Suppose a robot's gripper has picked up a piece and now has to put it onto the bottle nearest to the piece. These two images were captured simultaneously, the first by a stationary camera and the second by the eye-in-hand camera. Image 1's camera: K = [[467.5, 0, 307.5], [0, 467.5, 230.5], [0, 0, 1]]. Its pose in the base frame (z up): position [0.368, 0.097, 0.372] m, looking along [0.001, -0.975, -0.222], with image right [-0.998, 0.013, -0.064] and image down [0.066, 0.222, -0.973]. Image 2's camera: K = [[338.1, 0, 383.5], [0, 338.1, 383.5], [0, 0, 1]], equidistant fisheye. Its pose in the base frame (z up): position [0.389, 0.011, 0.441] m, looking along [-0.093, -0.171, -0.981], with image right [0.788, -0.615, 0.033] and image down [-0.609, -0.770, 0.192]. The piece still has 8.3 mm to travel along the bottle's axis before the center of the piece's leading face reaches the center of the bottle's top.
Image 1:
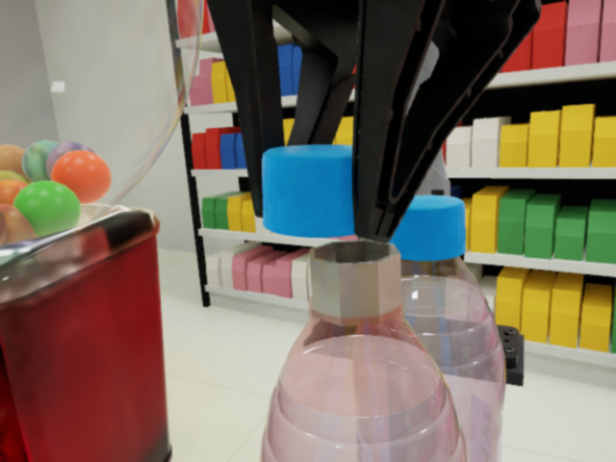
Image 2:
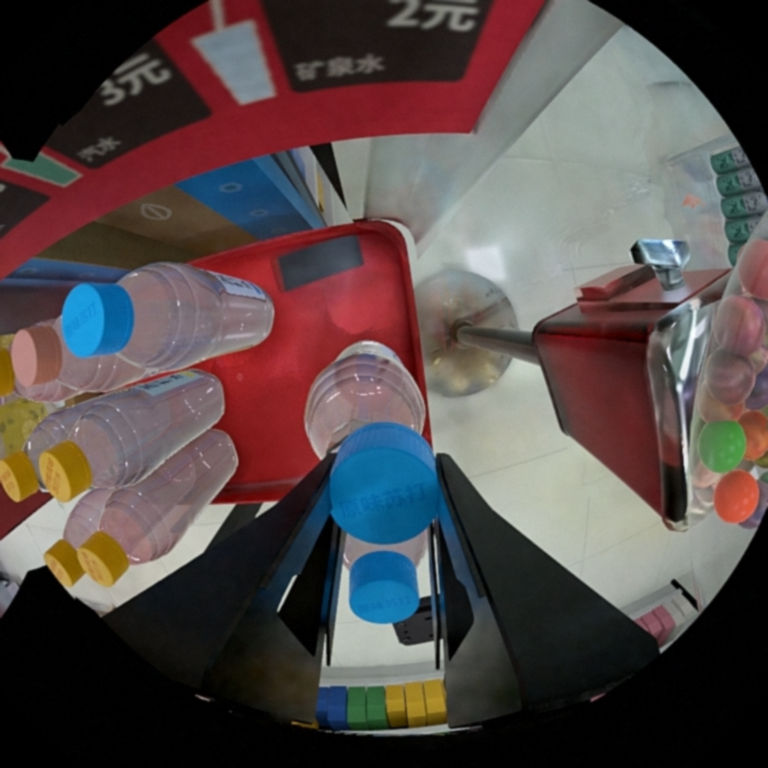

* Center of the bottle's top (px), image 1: (353, 251)
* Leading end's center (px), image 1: (320, 221)
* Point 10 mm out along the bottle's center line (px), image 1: (351, 215)
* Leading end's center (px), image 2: (385, 469)
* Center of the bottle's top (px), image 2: (360, 468)
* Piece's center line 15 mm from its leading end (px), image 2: (383, 493)
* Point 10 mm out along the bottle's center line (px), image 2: (359, 482)
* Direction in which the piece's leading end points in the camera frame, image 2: [0.03, -0.18, 0.98]
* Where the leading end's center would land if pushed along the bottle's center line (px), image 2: (384, 459)
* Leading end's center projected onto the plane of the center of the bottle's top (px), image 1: (322, 250)

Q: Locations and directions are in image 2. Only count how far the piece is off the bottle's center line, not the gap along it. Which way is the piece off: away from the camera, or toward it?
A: toward

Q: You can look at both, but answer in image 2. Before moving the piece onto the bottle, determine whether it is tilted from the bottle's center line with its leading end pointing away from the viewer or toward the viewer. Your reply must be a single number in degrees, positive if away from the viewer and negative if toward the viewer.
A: 1

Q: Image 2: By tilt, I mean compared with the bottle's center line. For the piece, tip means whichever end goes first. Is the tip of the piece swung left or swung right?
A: It's swung right.

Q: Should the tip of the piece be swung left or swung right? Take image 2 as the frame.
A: It should be swung left.

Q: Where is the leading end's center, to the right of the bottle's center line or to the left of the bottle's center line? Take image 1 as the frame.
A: Left

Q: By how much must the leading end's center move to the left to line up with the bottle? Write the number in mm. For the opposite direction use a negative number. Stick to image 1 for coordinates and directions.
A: -8.5
